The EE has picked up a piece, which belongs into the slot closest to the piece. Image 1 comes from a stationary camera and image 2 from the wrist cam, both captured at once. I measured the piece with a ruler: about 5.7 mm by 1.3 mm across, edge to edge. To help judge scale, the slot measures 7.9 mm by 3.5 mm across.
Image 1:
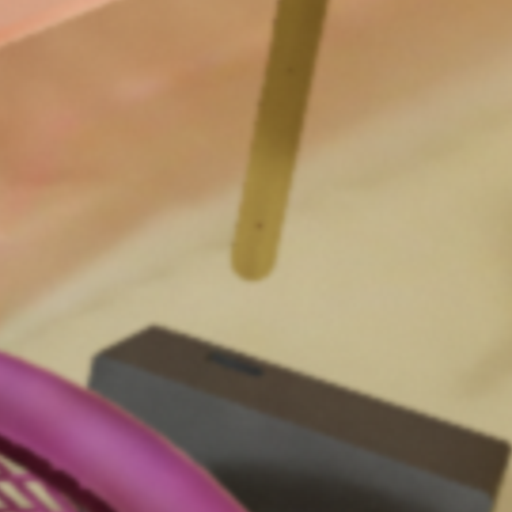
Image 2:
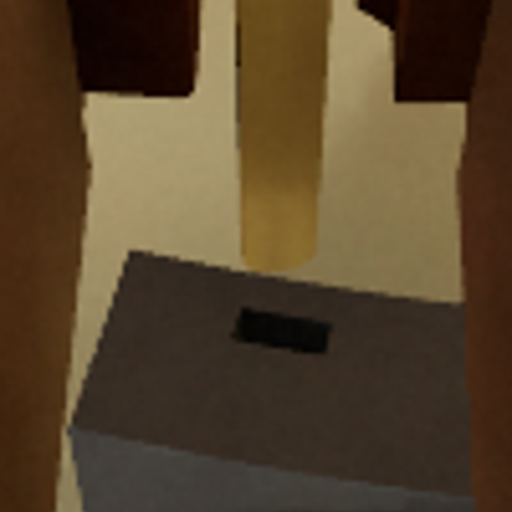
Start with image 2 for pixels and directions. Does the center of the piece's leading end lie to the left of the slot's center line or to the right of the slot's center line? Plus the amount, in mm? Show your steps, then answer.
Leading end at [277, 264], slot at [282, 331]
Gap along the axis ≈ 12.2 mm
Pushed straight in, it lands at [275, 330]
Its miss has a component of 6.7 px to the left
Scale that way ≈ 11.93 px/mm
Offset = 6.7 / 11.93 = 0.6 mm
Final answer: Left, 0.6 mm

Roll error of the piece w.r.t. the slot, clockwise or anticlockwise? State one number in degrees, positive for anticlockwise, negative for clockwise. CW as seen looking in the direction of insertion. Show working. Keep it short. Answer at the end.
Across its leading end, its midline runs from [247, 268] to [308, 259]
Matched to the slot, that would run from [247, 258] to [308, 269]
So it's rolled about 21° anticlockwise
Final answer: 21

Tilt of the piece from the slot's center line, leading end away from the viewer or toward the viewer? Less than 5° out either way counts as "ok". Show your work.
Leading end at [277, 264]
30 mm back along its center line: [281, 99]
If it were straight, that would be at [285, 52]
The difference has a component of 44.6 px toward the viewer
At about 11.28 px/mm, that's 44.6 / 11.28 = 4.0 mm
Its rear end leans asin(4.0 / 30) = 8° that way, so its leading end points away from the viewer
Final answer: Away
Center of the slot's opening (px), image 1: [234, 364]
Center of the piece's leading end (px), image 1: [248, 279]
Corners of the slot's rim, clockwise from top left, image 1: [202, 358], [211, 352], [266, 370], [258, 377]
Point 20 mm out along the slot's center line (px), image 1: [264, 224]
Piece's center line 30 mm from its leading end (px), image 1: [291, 60]
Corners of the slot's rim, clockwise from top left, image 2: [240, 307], [332, 323], [324, 356], [231, 340]
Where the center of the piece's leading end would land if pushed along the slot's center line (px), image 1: [230, 363]
